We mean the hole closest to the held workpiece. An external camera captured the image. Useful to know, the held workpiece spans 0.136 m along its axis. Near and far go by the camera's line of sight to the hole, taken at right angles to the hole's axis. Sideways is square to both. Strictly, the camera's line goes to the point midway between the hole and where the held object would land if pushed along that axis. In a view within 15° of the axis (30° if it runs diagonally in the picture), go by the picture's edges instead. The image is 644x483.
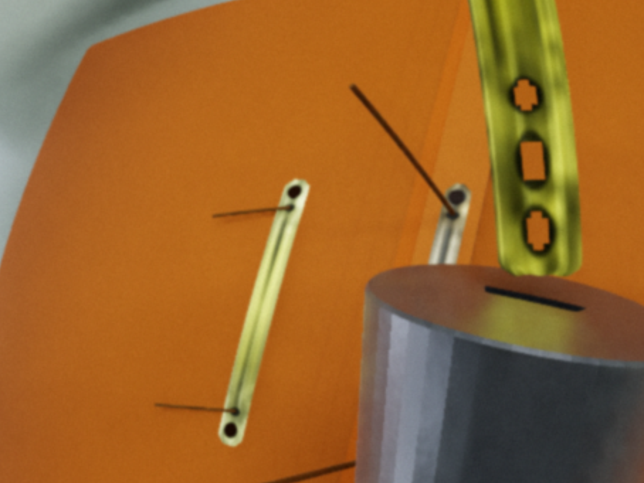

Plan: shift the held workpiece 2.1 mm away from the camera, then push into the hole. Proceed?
Not yet. That move goes the wrong way. Swing the held workpiece's rear end 11° right, pivoting on its leading end. Shift the held workpiece 2.1 mm toward the camera. Then slide it straight in.

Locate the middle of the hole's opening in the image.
(533, 298)

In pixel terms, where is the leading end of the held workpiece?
(539, 275)

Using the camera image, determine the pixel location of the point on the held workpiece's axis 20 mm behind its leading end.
(530, 148)

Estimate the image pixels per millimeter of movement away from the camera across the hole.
1.3

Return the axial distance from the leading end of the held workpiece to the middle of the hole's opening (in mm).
3.5 mm

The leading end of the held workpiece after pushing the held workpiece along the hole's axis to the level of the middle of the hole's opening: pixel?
(536, 296)

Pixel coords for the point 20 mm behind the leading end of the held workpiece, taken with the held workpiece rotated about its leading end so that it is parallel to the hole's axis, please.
(555, 149)
